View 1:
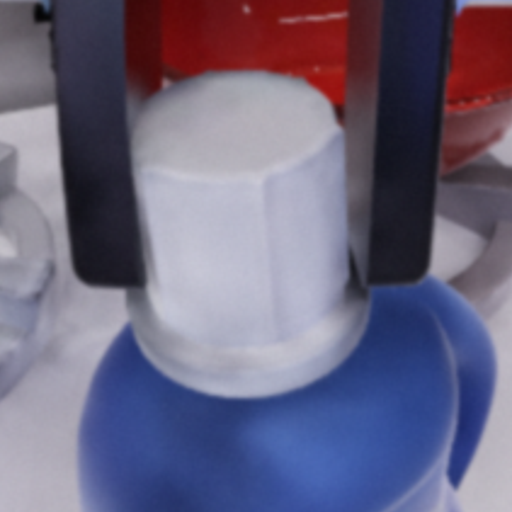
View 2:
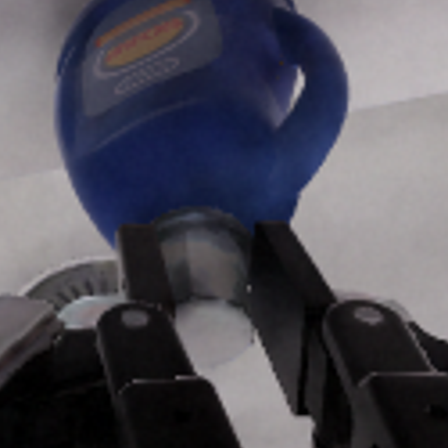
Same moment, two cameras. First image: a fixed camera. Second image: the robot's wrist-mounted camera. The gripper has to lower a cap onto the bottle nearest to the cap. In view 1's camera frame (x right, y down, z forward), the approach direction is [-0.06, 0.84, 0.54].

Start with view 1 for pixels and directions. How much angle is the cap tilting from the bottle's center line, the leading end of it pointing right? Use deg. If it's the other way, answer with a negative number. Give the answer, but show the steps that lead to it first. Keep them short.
Leading end at [250, 304]
20 mm back along its center line: [233, 151]
If it were straight, that would be at [238, 151]
The difference has a component of 5.6 px left
At about 10.84 px/mm, that's 5.6 / 10.84 = 0.5 mm
Its tail end leans asin(0.5 / 20) = 1° that way, so its leading end points right
=> +1
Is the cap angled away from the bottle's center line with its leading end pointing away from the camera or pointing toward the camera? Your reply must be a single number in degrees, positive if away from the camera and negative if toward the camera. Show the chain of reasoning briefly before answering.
If it were straight, the cap would be seen about 44° from end-on
It's seen about 44° from end-on
Its tail end leans 44 - 44 = 0°
=> 0
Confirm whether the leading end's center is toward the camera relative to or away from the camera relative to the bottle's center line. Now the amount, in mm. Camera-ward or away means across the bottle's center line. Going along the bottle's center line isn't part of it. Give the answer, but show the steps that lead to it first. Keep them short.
View 1: leading end at [250, 304], bottle at [264, 317]
View 2: leading end at [193, 253], bottle at [198, 233]
Let g be the gap along the axis, d the offset away from view 1's camera, and s the offset to the right in view 1
s ≈ -1.5 mm
In view 1 it looks 1.5 mm out along the axis: 0.69 g + 0.73 d + 0.01 s = 1.5
In view 2 it looks 4.2 mm out along the axis: 0.64 g - 0.76 d + 0.13 s = 4.2
Solving: g = 4.4 mm, d = -2.1 mm
=> toward, 2.1 mm
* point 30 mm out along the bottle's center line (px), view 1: [252, 85]
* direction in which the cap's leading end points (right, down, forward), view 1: [-0.03, 0.84, 0.54]
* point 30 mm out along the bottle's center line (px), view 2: [216, 334]
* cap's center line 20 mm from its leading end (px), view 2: [201, 321]
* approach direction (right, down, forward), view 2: [0.01, -0.58, 0.82]
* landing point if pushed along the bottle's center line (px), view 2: [191, 240]
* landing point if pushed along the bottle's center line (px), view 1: [252, 331]
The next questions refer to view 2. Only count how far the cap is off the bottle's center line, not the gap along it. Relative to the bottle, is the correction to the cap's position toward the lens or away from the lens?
Toward the lens
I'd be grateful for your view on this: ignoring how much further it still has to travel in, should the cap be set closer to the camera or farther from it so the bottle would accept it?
closer
